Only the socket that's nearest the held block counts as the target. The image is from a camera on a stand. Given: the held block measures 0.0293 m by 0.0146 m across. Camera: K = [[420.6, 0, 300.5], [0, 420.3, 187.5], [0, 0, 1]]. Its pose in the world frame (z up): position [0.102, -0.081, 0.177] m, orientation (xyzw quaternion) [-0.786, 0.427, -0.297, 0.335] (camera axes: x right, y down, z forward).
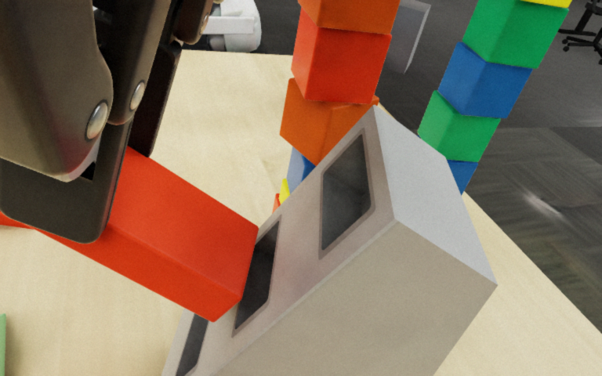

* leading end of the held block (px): (238, 272)
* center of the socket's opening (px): (258, 271)
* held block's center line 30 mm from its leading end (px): (148, 220)
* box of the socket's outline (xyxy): [234, 219, 279, 330]
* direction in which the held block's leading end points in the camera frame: [0.78, 0.54, 0.32]
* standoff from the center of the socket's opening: 4 mm
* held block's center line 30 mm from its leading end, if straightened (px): (145, 225)
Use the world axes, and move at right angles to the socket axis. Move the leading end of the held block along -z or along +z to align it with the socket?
+z
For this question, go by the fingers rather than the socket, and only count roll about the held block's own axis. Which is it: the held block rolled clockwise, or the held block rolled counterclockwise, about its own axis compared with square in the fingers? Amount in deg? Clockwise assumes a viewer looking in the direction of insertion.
counterclockwise, 1 degree
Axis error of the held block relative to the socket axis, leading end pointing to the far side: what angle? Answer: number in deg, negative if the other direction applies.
1
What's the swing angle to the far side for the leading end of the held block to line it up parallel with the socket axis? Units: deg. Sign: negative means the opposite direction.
-1
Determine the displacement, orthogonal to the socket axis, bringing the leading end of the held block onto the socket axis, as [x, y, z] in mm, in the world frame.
[0.8, -1.6, 3.7]
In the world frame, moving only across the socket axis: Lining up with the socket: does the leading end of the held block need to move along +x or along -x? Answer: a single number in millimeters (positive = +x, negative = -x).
1
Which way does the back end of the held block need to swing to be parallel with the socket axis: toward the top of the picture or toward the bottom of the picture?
down
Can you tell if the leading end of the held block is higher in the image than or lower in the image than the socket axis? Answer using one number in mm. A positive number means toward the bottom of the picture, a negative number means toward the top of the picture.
3
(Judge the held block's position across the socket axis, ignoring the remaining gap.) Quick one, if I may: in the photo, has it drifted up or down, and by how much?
Down, 3 mm
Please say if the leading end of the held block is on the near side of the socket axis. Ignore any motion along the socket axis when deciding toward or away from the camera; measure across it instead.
no
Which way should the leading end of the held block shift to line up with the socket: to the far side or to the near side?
near side
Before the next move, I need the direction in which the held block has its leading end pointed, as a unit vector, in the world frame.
[0.34, -0.81, -0.47]
